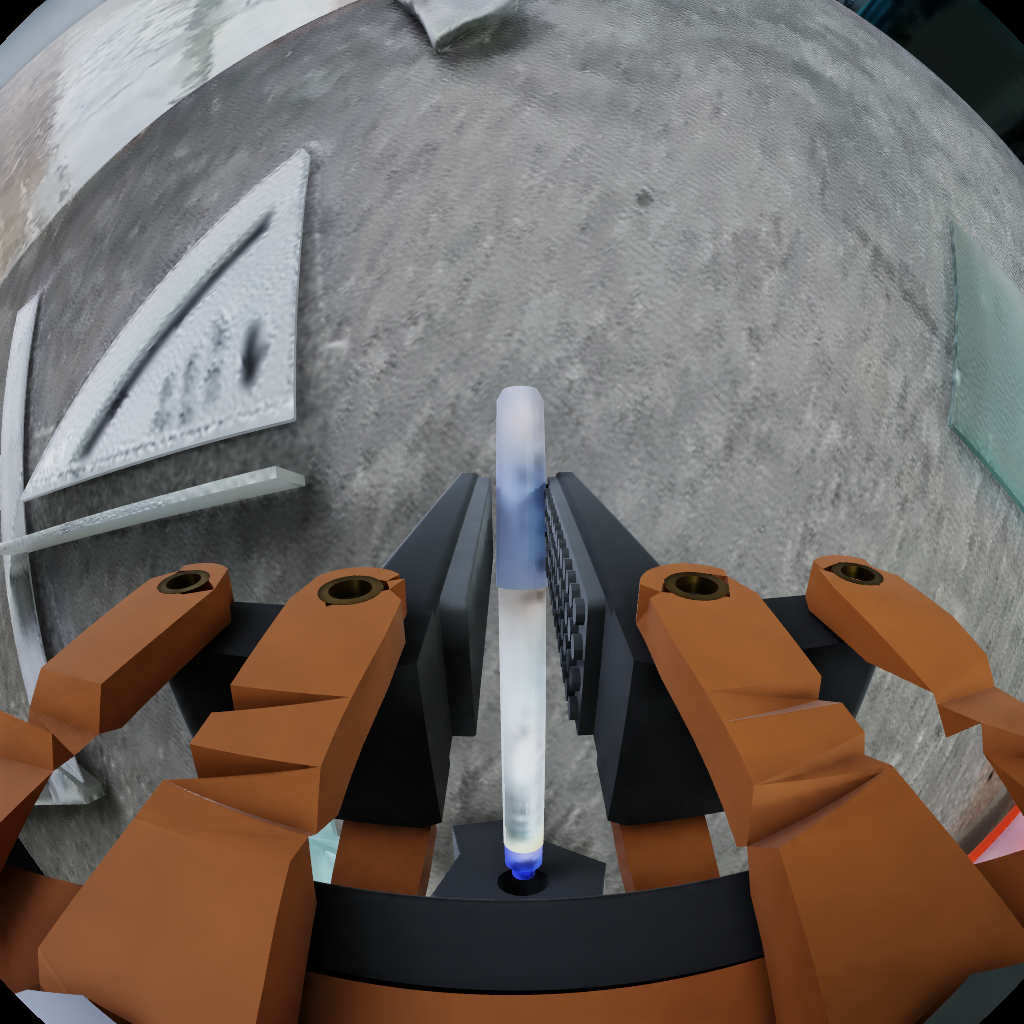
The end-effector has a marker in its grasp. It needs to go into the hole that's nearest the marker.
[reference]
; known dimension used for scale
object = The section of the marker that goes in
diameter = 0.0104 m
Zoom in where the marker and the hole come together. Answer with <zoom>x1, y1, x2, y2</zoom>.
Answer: <zoom>440, 780, 630, 970</zoom>
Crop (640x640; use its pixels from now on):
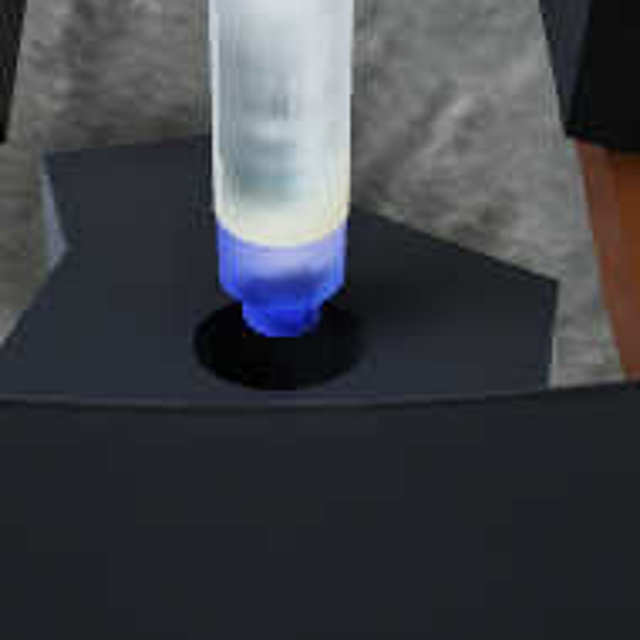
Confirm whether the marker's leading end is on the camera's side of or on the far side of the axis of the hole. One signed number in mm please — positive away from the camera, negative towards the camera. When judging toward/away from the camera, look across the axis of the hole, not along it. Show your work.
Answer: Leading end at [281, 312], hole at [279, 341]
Gap along the axis ≈ 1.5 mm
Pushed straight in, it lands at [282, 325]
Its miss has a component of 15.7 px away from the camera
Scale that way ≈ 6.34 px/mm
Offset = 15.7 / 6.34 = 2.5 mm
=> 2.5
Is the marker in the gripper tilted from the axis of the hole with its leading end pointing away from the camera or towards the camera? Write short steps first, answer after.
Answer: If it were straight, the marker would be seen about 54° from end-on
It's seen about 46° from end-on
Its rear end leans 54 - 46 = 8° towards the camera, so its leading end points away from the camera
=> away
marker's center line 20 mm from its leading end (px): [281, 145]
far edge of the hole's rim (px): [279, 294]
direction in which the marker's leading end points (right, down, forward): [0.01, 1.00, 0.02]
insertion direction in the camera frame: [0.01, 0.99, -0.13]
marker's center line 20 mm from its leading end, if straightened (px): [280, 126]
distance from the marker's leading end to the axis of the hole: 2.5 mm
